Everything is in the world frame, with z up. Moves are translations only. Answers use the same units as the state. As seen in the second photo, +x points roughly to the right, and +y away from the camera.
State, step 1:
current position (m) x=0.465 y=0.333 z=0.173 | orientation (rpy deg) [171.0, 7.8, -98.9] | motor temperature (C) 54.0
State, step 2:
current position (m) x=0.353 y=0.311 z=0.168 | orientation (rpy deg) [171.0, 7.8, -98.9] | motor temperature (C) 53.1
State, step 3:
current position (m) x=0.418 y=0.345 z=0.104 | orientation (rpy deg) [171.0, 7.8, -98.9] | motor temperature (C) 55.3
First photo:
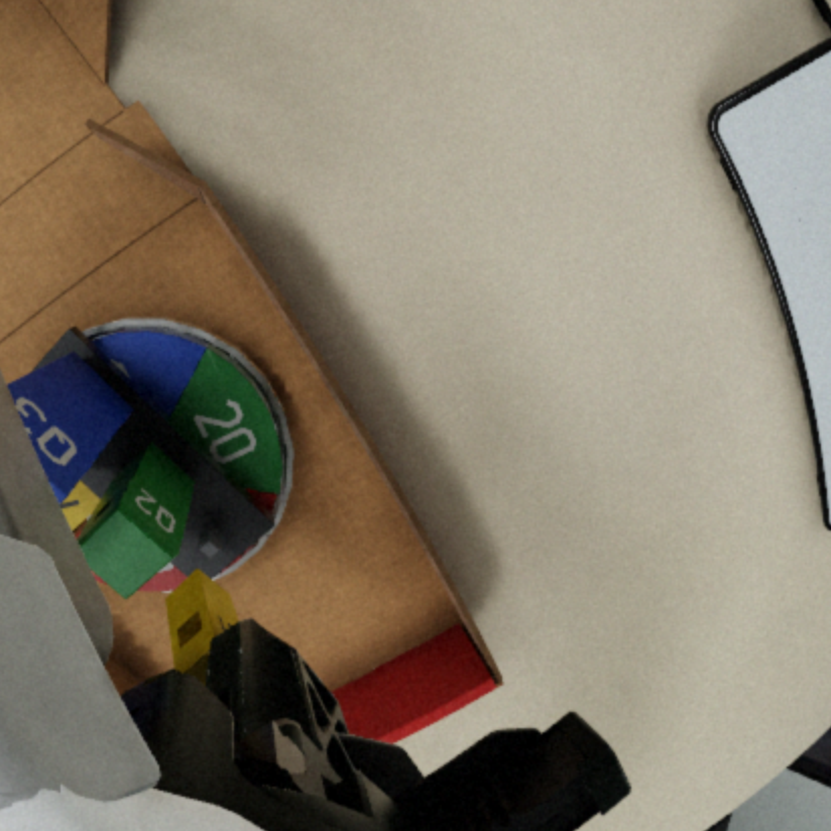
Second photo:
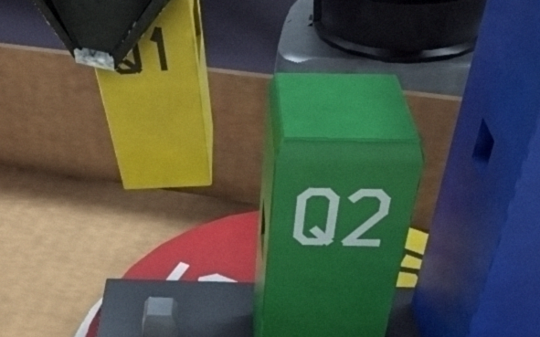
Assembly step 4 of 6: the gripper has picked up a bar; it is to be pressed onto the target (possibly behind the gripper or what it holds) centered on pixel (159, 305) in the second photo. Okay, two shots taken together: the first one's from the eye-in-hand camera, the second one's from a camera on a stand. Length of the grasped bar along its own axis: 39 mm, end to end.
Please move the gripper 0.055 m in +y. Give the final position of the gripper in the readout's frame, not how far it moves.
x=0.418 y=0.400 z=0.104
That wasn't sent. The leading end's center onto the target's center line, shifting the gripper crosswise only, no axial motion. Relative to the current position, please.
x=-0.003 y=0.001 z=0.000
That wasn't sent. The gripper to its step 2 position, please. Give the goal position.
x=0.353 y=0.311 z=0.168
